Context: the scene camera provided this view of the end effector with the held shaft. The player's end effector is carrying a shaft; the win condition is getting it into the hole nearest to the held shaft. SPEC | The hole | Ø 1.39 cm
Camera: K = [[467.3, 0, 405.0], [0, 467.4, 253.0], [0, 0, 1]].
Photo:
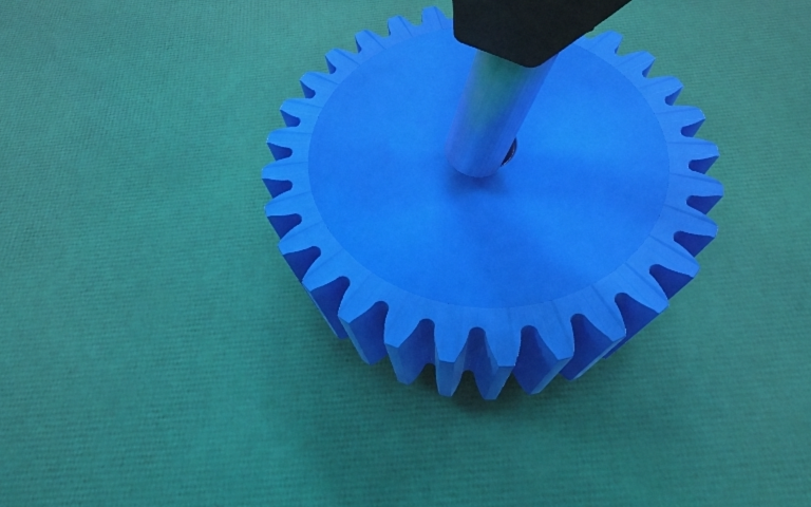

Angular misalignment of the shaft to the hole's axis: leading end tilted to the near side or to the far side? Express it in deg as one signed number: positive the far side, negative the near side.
-3

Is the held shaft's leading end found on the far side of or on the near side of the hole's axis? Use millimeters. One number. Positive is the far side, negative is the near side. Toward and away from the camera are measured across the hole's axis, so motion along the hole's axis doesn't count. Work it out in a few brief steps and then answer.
Leading end at (472, 154), hole at (482, 142)
Gap along the axis ≈ 4.1 mm
Pushed straight in, it lands at (471, 167)
Its miss has a component of 25.7 px to the near side
Scale that way ≈ 3.69 px/mm
Offset = 25.7 / 3.69 = 7.0 mm
=> -7.0

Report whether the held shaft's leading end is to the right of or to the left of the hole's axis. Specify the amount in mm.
1.7 mm left

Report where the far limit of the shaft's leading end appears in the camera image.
(474, 133)

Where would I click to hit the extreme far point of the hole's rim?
(484, 118)

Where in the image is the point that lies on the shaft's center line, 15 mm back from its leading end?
(496, 98)

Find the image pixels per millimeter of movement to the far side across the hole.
3.6

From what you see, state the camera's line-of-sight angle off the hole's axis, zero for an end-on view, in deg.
41

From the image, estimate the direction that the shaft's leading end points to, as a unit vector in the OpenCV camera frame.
[-0.16, 0.48, 0.86]
